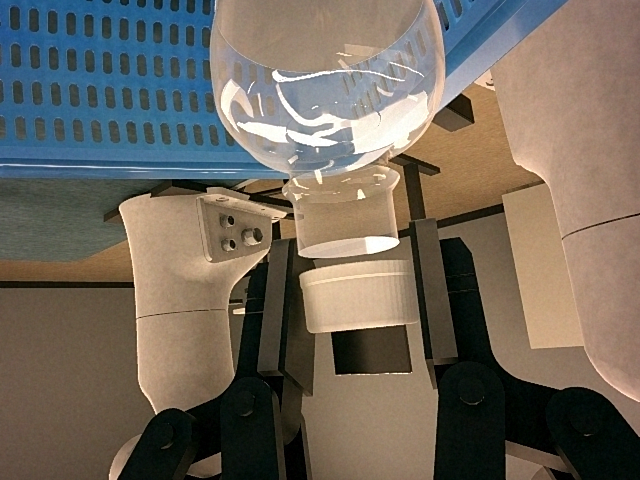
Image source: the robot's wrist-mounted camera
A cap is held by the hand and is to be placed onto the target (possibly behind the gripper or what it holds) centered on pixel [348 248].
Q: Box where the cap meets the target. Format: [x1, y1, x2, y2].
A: [250, 190, 430, 370]
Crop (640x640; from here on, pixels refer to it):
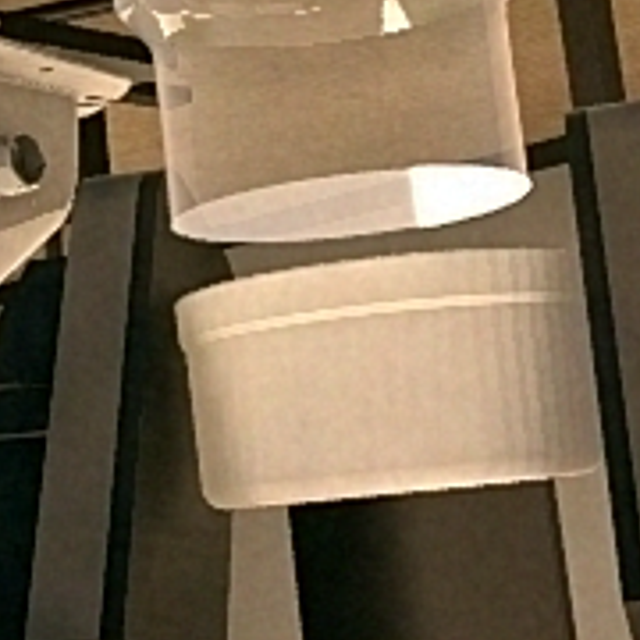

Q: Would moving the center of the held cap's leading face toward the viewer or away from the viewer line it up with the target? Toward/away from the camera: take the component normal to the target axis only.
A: Toward

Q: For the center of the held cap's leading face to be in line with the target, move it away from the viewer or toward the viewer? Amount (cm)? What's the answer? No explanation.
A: 0.78 cm toward
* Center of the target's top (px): [349, 208]
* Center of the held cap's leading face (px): [381, 284]
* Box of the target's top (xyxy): [172, 168, 526, 242]
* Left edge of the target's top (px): [170, 229]
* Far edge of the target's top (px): [353, 235]
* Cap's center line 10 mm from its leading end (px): [397, 421]
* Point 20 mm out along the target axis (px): [384, 499]
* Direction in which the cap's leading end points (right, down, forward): [-0.10, -0.98, 0.19]
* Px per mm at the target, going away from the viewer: 2.4
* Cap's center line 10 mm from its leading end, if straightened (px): [398, 421]
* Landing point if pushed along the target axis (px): [374, 223]
